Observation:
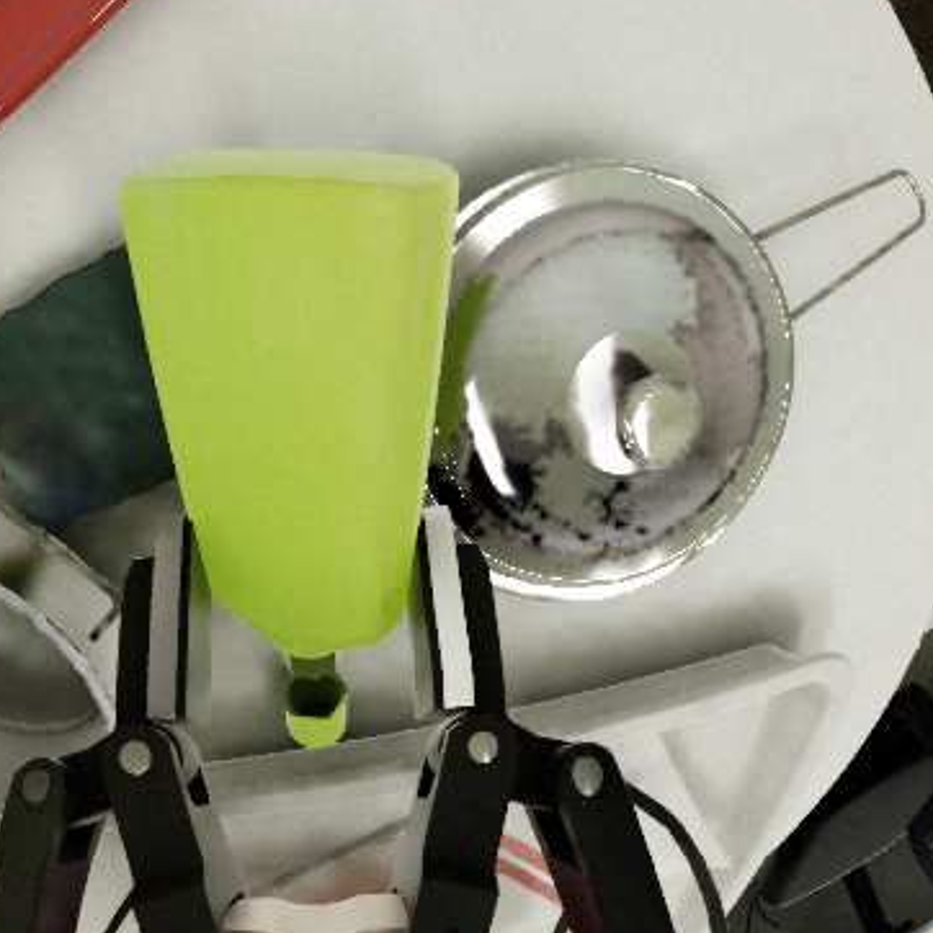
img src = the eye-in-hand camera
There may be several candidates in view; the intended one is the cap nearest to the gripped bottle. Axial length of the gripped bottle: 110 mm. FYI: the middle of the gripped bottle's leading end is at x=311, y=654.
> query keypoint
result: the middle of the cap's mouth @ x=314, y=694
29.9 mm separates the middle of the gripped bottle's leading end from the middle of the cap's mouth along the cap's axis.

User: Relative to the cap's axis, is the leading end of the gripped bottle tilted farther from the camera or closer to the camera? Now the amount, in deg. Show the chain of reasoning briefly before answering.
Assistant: If it were straight, the gripped bottle would be seen about 38° from end-on
It's seen about 32° from end-on
Its tail end leans 38 - 32 = 6° closer to the camera, so its leading end points farther from the camera
Answer: 6° farther
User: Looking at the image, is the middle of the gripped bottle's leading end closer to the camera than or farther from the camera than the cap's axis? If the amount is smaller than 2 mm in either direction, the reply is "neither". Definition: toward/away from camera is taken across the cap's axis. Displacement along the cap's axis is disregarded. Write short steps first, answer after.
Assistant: Leading end at x=311, y=654, cap at x=314, y=694
Gap along the axis ≈ 29.9 mm
Pushed straight in, it lands at x=318, y=719
Its miss has a component of 25.2 px closer to the camera
Scale that way ≈ 2.9 px/mm
Offset = 25.2 / 2.9 = 8.7 mm
Answer: Closer
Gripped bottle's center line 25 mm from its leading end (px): x=307, y=592
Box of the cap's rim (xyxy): [286, 672, 341, 717]
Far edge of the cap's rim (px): x=311, y=671
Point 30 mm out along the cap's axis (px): x=307, y=627
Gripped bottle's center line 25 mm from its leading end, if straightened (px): x=304, y=582
